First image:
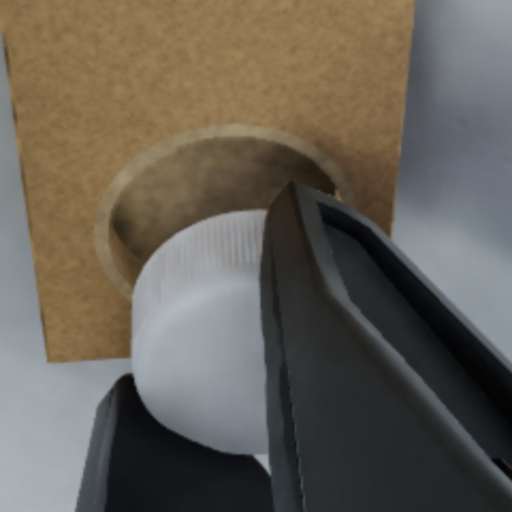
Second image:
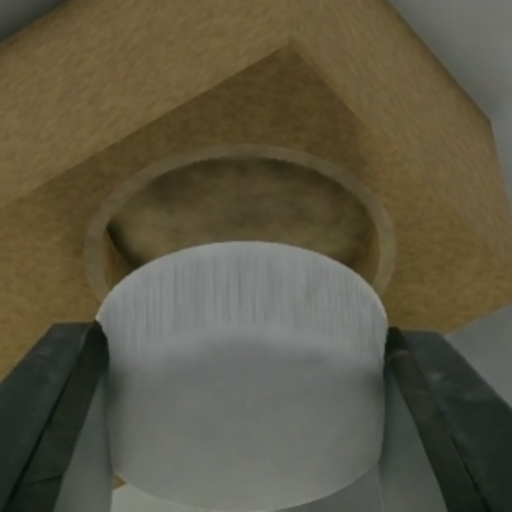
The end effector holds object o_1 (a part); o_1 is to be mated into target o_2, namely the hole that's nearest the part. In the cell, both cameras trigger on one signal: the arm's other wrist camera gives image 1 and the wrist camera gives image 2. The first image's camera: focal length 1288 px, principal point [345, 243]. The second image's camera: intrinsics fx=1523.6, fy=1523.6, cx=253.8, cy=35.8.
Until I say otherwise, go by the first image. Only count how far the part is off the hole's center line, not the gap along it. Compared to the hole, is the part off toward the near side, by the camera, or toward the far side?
Toward the far side, 1.5 mm.

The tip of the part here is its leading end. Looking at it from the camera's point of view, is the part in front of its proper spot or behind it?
behind

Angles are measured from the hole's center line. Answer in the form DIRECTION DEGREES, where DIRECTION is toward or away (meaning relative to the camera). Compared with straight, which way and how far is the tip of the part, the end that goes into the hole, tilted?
away 2

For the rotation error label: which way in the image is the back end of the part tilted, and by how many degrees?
Left, 3°

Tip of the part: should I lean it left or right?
Left.

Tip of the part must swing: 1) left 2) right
1

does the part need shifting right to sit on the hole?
no
